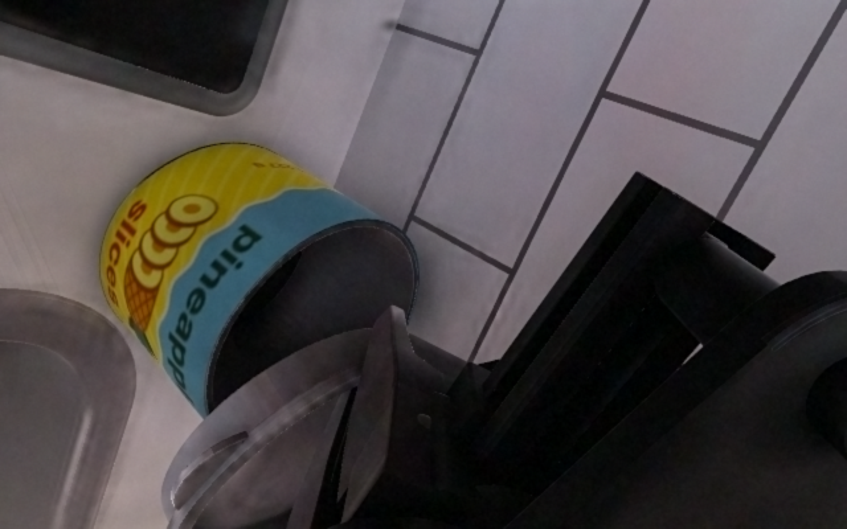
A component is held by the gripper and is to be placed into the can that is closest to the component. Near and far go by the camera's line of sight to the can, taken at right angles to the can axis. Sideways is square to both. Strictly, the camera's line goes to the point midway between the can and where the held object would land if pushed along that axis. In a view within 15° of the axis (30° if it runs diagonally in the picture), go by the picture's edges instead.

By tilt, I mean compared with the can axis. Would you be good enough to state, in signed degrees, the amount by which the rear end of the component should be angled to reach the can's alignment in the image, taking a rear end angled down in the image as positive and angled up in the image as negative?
-11°
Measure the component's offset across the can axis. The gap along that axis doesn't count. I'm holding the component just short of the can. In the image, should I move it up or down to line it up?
up
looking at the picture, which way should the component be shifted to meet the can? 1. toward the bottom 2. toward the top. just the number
2
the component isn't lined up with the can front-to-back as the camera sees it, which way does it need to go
back, away from the camera
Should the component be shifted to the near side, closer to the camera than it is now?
No
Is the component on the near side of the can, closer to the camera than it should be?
Yes
